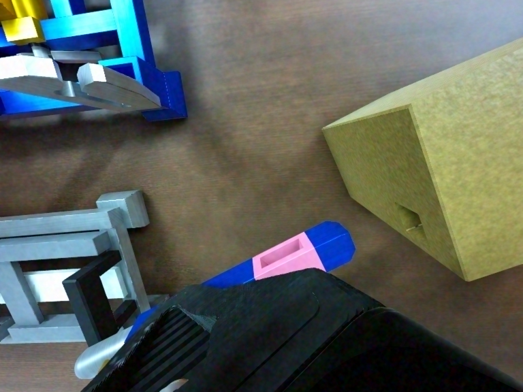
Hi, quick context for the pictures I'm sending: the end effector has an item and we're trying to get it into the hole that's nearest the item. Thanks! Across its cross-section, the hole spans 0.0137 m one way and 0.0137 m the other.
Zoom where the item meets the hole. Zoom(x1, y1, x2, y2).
zoom(230, 110, 510, 390)
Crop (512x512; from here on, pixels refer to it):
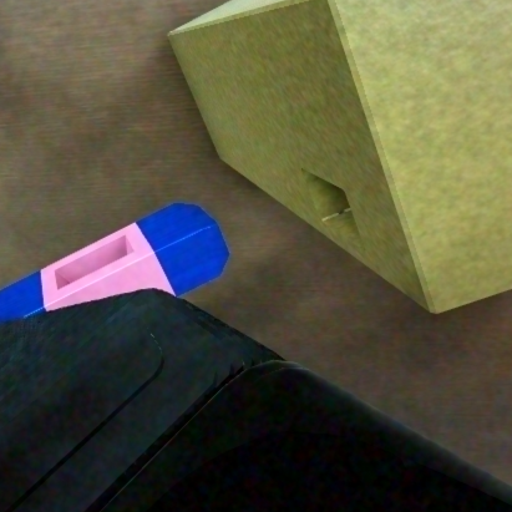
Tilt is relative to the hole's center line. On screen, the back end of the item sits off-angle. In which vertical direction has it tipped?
Down
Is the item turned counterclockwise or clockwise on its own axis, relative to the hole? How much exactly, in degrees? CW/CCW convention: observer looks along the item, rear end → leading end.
7 deg clockwise
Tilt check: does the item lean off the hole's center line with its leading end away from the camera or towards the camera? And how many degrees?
6 deg away
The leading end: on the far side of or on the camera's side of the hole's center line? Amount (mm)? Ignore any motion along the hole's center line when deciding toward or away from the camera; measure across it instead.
4.9 mm to the camera's side
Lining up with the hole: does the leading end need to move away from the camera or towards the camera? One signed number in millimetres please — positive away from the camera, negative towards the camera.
4.9
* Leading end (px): [214, 228]
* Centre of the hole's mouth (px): [331, 206]
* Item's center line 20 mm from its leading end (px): [126, 272]
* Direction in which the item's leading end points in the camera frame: [0.89, -0.46, -0.05]
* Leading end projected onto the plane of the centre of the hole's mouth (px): [326, 182]
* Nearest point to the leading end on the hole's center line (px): [222, 250]
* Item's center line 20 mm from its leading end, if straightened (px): [124, 265]
